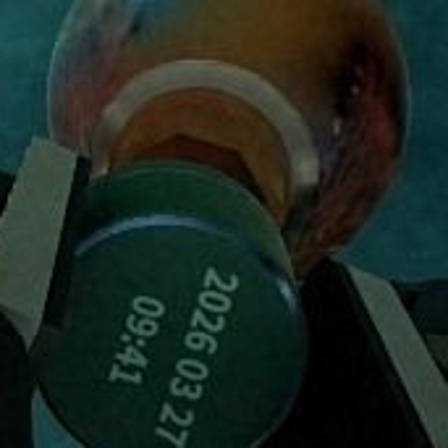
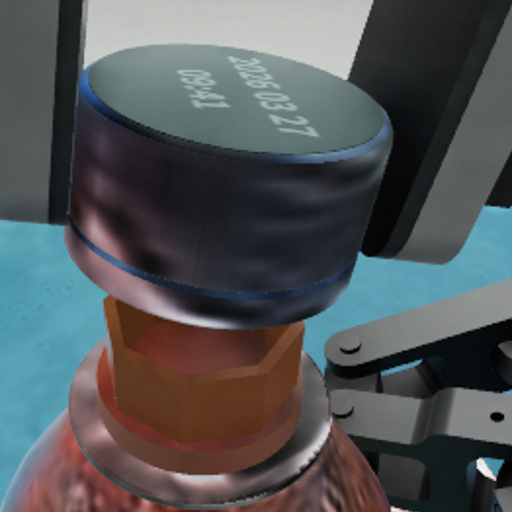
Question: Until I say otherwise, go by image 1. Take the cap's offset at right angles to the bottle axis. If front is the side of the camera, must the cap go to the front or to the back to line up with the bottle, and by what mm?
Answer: To the front, 3.7 mm.

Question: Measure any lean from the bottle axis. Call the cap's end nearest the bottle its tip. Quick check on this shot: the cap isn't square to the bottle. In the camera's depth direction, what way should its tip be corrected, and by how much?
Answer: Toward the camera, 2°

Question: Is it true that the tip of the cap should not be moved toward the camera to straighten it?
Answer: No

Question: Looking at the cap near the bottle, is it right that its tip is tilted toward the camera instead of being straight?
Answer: No

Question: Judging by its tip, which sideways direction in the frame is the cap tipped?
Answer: Left

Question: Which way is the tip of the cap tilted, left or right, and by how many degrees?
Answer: Left, 8 degrees
